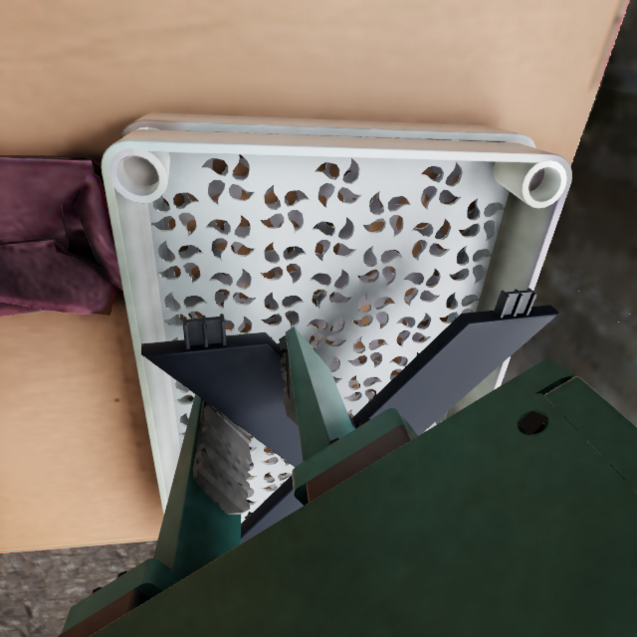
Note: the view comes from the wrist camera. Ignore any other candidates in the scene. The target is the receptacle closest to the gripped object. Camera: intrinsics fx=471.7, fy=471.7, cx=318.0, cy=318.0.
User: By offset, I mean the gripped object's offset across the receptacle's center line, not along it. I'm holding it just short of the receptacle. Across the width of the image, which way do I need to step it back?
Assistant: To the left.
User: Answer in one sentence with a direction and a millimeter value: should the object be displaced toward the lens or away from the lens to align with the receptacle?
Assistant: It should be displaced 12 mm away from the lens.
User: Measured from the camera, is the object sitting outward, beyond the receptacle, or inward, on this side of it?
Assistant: Inward
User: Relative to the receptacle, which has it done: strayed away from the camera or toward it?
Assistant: toward
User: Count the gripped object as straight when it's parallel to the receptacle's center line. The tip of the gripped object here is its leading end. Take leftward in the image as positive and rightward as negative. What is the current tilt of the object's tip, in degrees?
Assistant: 5°
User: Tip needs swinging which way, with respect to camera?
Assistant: Away from the camera.
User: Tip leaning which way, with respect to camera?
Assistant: Toward the camera.
